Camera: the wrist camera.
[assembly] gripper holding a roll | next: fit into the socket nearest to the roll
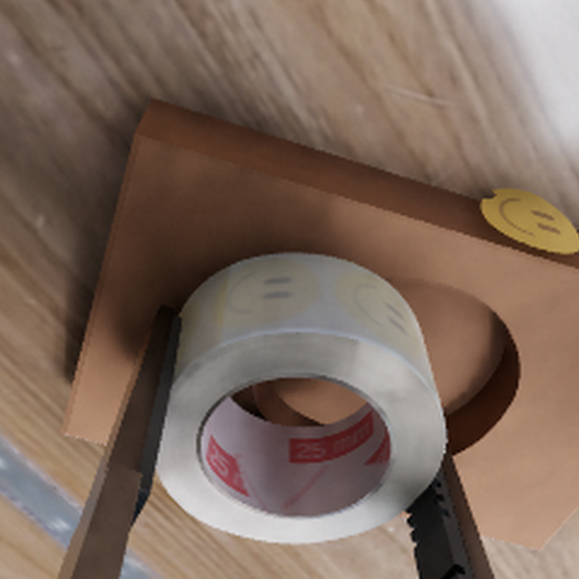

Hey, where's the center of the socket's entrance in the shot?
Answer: (384, 383)

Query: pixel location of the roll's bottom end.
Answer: (293, 359)

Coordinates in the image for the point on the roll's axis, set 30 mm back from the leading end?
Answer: (293, 449)

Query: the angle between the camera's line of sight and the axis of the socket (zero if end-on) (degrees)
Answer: 45 deg

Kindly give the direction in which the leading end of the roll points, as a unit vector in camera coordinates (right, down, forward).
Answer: [0.04, -0.50, 0.86]

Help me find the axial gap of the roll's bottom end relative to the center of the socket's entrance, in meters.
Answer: 0.0022 m

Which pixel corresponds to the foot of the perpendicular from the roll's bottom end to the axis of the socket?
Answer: (385, 389)

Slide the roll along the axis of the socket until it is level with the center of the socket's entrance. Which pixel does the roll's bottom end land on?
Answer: (293, 353)

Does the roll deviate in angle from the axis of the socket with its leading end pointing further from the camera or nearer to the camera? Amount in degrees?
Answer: Further, 1 deg

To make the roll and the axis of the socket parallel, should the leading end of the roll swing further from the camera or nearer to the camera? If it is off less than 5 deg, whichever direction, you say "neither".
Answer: neither

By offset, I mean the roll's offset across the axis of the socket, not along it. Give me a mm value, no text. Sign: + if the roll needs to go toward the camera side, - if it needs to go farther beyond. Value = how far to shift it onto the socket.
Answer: -12.5

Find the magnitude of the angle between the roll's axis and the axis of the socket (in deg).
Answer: 1 deg
